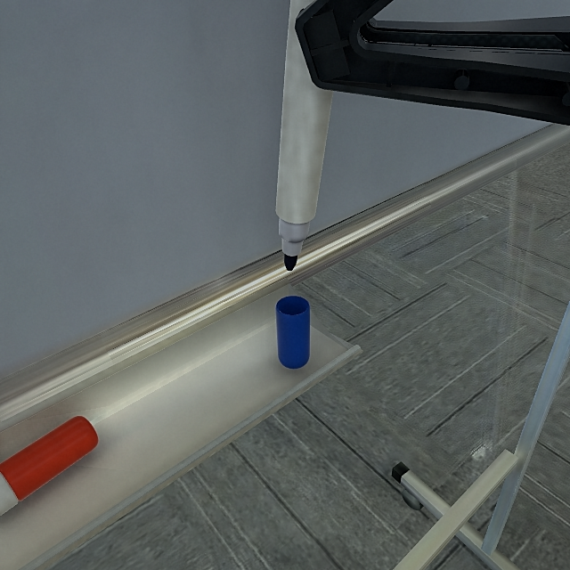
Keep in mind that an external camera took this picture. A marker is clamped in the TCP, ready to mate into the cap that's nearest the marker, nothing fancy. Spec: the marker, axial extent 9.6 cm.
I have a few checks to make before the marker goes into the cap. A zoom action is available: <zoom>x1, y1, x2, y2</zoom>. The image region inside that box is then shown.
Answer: <zoom>200, 160, 390, 350</zoom>
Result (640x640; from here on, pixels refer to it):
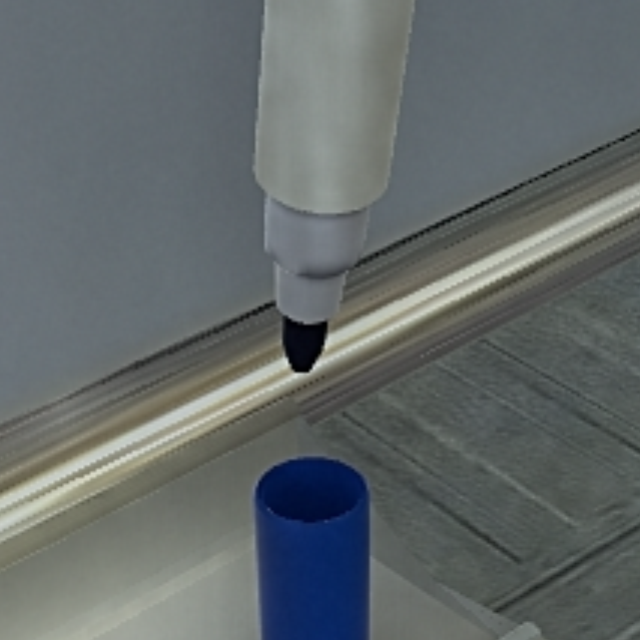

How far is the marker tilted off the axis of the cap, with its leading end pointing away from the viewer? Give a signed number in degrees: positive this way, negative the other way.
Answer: 6.1

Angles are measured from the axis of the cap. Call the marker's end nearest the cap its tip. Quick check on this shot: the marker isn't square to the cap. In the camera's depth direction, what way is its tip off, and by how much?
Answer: Away from the camera, 6.1°

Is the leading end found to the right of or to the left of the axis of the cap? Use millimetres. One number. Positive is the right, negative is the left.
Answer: -0.9

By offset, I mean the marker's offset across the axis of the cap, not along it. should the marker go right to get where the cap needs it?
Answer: yes

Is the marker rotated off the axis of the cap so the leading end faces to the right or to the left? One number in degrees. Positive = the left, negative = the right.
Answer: 5.1

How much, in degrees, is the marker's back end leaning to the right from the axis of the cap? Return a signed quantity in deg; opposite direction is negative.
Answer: 5.1

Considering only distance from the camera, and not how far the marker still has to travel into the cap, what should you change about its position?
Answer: Move it closer to the camera
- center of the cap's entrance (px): (311, 490)
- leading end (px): (300, 370)
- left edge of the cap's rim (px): (261, 490)
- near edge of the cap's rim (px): (311, 520)
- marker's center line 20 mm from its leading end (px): (320, 179)
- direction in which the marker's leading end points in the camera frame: [-0.08, 0.75, 0.66]
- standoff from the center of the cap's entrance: 11.9 mm
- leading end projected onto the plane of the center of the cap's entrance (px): (301, 478)
